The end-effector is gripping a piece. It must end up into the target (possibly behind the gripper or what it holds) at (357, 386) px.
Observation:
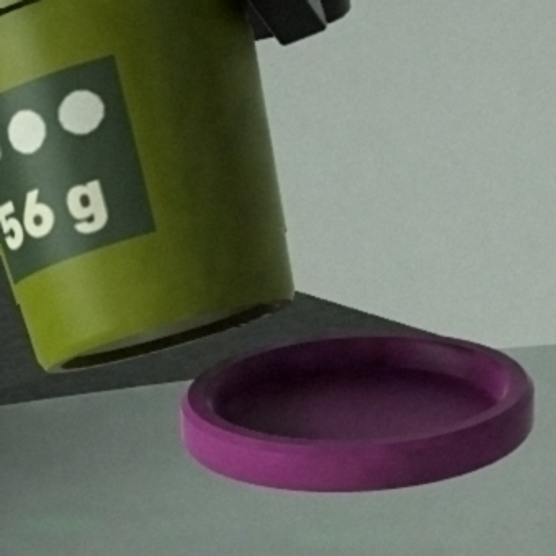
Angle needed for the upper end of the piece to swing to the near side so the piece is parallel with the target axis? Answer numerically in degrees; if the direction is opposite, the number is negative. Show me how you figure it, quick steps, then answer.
If it were straight, the piece would be seen about 72° from end-on
It's seen about 95° from end-on
Its upper end leans 95 - 72 = 23° to the far side, so its lower end points to the near side
So: 23
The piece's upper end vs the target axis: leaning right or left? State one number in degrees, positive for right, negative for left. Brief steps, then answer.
Lower end at x=170, y=336
30 mm back along its center line: x=110, y=131
If it were straight, that would be at x=155, y=127
The difference has a component of 48.2 px left
At about 7.29 px/mm, that's 48.2 / 7.29 = 6.6 mm
Its upper end leans asin(6.6 / 30) = 13° that way, so its lower end points right
So: -13
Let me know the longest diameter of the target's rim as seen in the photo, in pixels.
300
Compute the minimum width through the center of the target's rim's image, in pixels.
100
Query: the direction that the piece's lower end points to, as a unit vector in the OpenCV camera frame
[0.28, 0.96, -0.05]
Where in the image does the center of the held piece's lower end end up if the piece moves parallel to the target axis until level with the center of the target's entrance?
x=175, y=401
